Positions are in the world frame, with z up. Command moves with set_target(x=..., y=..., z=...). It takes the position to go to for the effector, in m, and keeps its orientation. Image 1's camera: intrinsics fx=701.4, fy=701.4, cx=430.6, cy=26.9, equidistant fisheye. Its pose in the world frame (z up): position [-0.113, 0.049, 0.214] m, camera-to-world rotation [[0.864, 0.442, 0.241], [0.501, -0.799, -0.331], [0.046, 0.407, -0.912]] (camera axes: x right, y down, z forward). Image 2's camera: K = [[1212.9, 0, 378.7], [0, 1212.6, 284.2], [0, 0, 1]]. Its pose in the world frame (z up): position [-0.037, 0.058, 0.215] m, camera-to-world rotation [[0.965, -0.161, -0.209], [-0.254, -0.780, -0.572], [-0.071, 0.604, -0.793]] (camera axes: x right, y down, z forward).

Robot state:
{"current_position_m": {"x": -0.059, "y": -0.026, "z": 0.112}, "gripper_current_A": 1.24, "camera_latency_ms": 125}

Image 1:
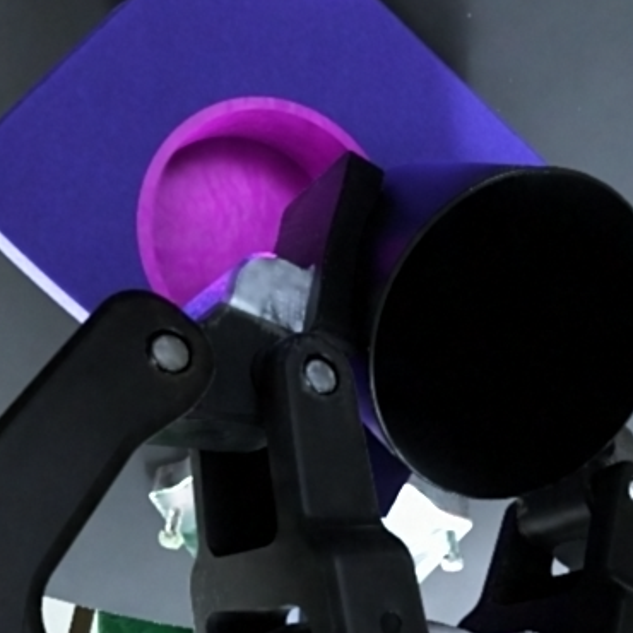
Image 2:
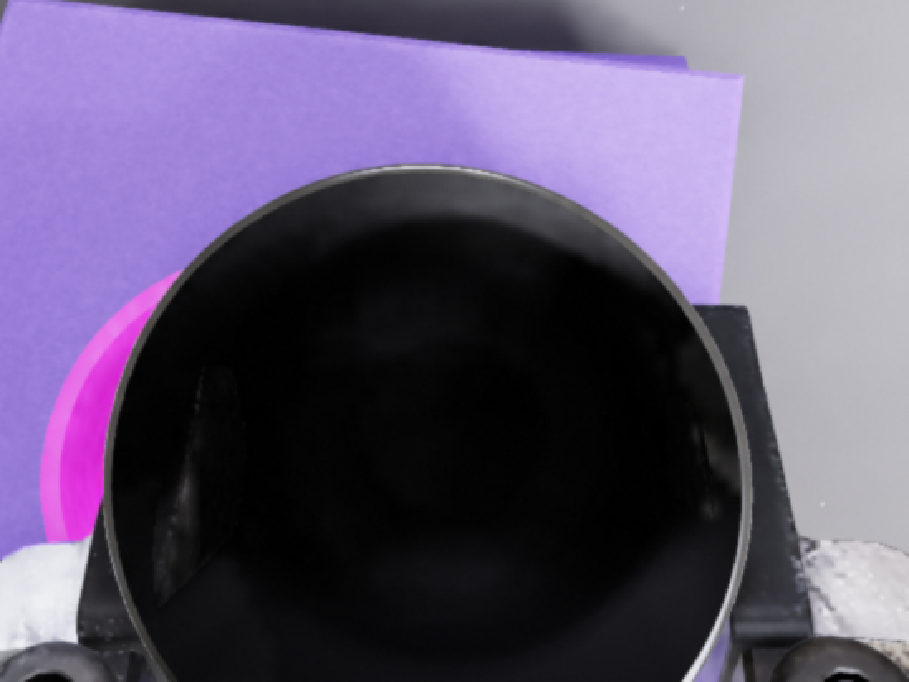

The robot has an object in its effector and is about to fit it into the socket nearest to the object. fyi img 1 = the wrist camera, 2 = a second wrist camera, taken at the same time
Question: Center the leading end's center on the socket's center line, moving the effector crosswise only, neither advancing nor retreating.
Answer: set_target(x=-0.085, y=-0.023, z=0.114)
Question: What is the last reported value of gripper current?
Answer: 1.24 A
